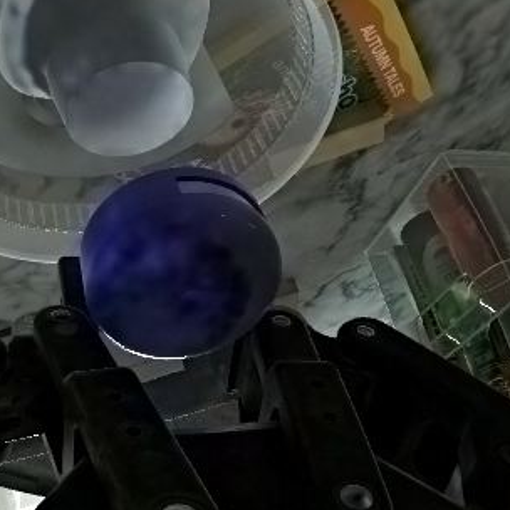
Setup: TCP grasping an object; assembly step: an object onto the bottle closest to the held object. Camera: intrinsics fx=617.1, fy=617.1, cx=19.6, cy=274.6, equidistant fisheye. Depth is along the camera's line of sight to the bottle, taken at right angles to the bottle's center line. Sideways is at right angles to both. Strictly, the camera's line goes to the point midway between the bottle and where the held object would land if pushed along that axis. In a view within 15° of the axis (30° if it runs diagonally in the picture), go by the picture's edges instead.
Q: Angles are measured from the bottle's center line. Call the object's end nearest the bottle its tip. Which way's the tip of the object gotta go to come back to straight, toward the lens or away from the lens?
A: Toward
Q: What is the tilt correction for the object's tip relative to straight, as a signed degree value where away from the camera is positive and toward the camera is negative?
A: -19°
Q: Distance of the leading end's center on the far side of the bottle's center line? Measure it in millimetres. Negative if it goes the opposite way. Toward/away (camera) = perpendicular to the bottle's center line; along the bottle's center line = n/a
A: 9.0
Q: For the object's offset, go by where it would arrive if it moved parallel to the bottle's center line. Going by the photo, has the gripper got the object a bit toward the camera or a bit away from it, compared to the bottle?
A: A bit away from the camera, 9.0 mm.
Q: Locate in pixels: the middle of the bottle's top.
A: (130, 112)
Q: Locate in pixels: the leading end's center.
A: (174, 248)
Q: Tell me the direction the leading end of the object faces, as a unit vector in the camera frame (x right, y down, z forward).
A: [-0.01, -0.65, 0.76]
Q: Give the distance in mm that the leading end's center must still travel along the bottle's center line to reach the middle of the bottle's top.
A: 32.4 mm
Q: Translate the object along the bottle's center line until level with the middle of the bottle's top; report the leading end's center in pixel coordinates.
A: (140, 136)
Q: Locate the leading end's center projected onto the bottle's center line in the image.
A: (165, 226)
